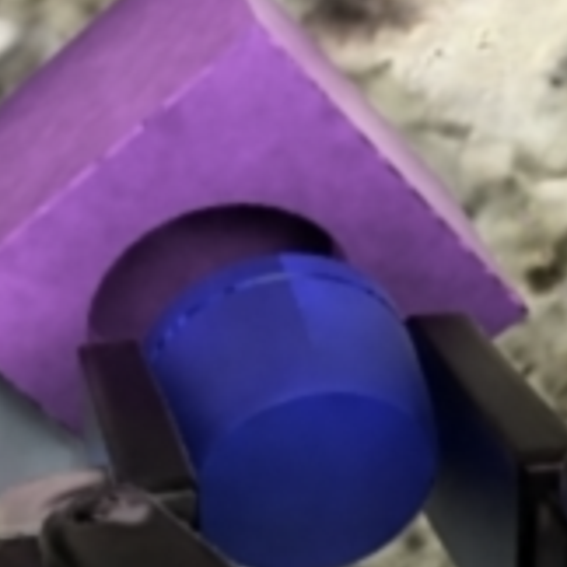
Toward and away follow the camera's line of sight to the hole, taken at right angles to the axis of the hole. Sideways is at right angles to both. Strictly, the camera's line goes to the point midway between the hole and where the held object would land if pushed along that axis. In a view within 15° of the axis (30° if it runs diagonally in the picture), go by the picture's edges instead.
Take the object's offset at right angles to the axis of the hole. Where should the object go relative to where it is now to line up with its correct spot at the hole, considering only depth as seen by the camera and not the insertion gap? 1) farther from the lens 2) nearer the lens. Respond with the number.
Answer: 2
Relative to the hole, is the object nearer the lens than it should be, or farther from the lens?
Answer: Farther
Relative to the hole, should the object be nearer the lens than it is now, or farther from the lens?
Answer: Nearer
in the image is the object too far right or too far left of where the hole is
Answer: too far right
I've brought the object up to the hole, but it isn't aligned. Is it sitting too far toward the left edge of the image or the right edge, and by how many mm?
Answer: The right edge, 3 mm
